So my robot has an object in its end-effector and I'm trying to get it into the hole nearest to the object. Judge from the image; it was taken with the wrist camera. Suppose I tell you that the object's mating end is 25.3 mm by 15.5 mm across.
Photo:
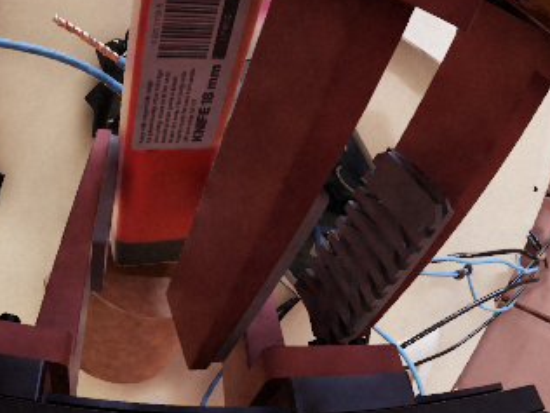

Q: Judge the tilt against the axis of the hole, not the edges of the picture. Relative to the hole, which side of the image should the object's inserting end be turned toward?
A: Left
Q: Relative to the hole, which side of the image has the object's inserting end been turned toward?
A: Right
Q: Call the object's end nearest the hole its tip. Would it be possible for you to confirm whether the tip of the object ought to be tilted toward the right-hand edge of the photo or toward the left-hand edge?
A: It ought to be tilted toward the left-hand edge.
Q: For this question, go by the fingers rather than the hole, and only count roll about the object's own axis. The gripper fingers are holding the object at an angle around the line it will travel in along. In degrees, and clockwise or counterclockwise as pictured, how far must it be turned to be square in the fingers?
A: 13 degrees, clockwise
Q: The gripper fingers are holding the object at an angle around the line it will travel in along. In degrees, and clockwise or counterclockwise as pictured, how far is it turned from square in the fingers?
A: 13 degrees, counterclockwise
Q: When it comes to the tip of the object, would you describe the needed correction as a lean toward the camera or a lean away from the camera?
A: Toward
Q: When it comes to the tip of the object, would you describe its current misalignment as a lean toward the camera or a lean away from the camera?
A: Away
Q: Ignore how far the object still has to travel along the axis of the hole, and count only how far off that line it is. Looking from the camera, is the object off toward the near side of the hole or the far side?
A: Far side
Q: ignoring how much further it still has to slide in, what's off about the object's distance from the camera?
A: it's too far
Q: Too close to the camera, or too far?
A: Too far.
